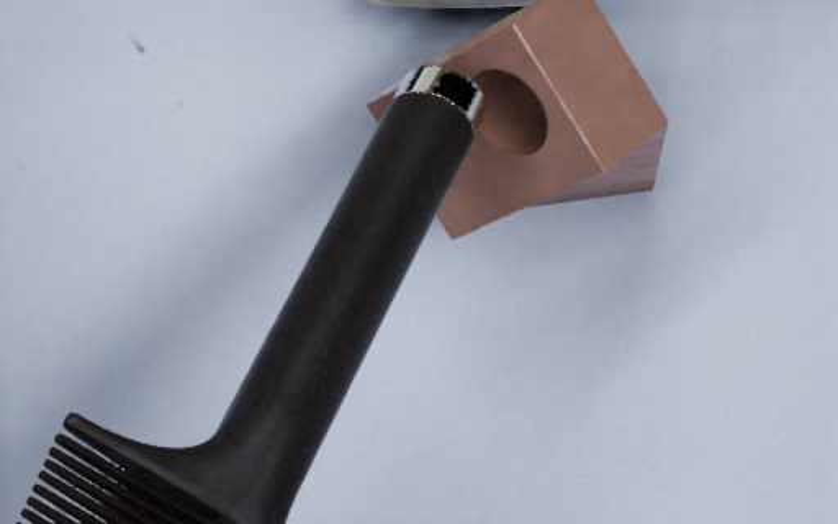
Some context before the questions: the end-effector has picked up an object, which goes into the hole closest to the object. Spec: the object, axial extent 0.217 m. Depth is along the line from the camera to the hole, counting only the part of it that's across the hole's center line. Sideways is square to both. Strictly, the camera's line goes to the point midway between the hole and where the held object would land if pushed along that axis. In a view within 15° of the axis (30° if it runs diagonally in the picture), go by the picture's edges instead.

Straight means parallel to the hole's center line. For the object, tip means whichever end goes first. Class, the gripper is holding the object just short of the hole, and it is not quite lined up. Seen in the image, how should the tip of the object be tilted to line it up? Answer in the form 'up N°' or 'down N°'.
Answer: down 21°
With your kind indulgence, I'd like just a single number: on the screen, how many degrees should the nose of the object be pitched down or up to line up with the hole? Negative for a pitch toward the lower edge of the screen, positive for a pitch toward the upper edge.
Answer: -21°
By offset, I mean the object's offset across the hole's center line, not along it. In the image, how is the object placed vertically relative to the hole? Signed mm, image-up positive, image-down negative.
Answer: +11.2 mm
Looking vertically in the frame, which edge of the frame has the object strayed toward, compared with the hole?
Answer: The top edge
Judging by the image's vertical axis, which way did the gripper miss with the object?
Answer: Up
